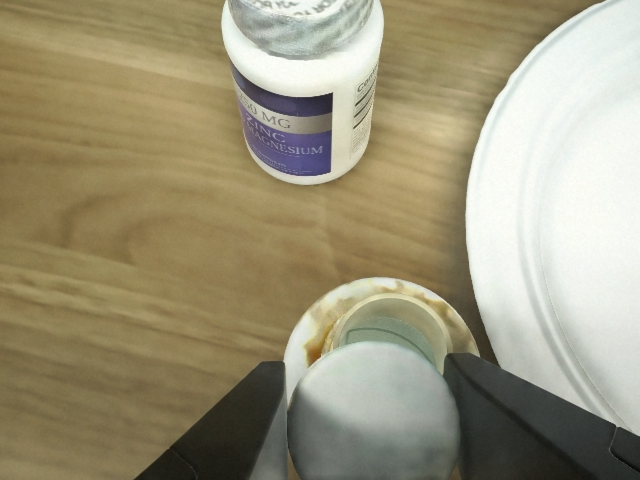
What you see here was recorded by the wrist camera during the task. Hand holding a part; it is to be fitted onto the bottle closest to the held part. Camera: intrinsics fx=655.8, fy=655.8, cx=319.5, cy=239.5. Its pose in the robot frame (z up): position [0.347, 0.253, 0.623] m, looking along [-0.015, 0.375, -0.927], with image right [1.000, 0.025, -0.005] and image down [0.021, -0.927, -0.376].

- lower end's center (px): (368, 425)
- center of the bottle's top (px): (392, 350)
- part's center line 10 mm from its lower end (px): (373, 429)
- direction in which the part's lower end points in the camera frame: [-0.02, 0.21, 0.98]
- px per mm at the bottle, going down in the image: 5.5
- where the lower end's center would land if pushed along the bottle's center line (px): (366, 427)

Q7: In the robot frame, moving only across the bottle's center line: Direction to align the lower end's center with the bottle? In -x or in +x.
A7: +x

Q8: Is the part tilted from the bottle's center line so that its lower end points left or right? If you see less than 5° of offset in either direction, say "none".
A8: none

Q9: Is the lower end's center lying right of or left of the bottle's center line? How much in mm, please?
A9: left, 5.0 mm

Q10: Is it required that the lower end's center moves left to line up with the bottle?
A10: no

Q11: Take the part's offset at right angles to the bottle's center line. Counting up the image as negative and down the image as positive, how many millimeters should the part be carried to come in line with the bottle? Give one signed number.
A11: -13.5 mm

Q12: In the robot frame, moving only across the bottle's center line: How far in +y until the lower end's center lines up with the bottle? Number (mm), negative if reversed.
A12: 13.6

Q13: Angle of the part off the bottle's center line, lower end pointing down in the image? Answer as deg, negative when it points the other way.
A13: -9.6

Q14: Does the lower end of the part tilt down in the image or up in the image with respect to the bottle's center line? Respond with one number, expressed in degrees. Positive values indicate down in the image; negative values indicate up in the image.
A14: -9.6

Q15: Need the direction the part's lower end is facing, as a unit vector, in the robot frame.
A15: [-0.03, 0.17, -0.99]

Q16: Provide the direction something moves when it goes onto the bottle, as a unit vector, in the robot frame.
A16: [0.00, 0.00, -1.00]
